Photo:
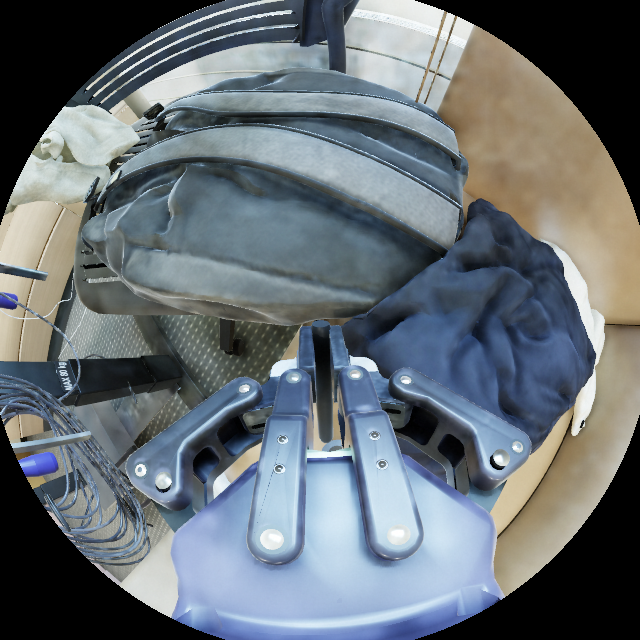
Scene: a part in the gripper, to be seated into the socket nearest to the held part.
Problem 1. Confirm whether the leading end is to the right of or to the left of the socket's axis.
Left

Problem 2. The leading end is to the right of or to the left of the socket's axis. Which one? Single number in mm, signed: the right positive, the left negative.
-4.8

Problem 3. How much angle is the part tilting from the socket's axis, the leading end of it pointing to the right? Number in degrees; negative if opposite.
-8

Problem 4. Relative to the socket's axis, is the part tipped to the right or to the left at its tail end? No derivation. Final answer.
Right

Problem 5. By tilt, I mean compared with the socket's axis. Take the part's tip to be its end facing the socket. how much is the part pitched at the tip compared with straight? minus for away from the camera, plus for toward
-3°
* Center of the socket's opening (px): (336, 451)
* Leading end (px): (326, 438)
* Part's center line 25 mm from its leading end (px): (325, 416)
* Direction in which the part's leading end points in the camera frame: [0.05, 0.92, 0.39]
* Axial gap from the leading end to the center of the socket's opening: 18.3 mm
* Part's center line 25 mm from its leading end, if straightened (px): (320, 416)
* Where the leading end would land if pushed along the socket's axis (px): (330, 452)
